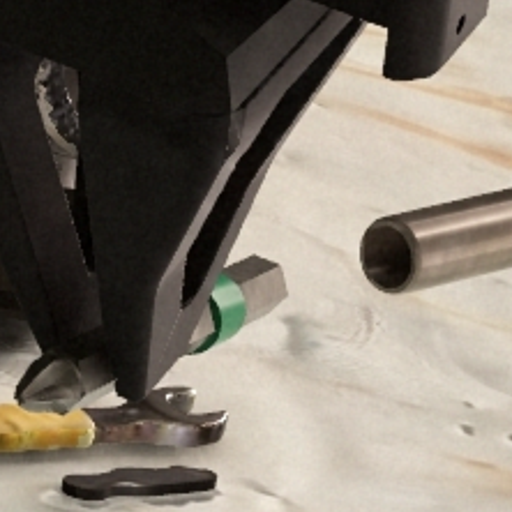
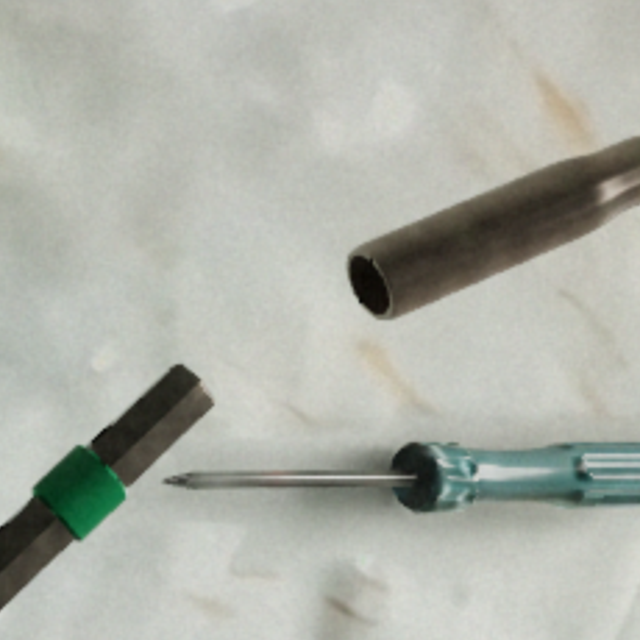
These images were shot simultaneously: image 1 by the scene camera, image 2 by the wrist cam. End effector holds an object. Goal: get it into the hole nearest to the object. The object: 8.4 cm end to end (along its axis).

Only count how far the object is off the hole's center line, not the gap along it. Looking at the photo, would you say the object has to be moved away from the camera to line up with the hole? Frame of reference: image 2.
Yes

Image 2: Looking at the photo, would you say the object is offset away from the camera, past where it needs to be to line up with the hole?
No

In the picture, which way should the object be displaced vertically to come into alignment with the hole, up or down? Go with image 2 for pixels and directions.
Up

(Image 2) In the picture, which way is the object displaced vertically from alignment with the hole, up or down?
Down
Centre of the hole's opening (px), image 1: [387, 257]
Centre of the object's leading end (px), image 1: [262, 283]
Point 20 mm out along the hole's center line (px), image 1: [300, 278]
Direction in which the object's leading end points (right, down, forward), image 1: [0.37, -0.19, 0.91]
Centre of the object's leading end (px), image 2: [195, 382]
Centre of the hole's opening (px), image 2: [369, 285]
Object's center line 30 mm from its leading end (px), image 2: [46, 524]
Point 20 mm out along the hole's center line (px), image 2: [253, 334]
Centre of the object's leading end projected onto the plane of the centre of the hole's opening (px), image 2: [380, 302]
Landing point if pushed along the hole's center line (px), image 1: [401, 250]
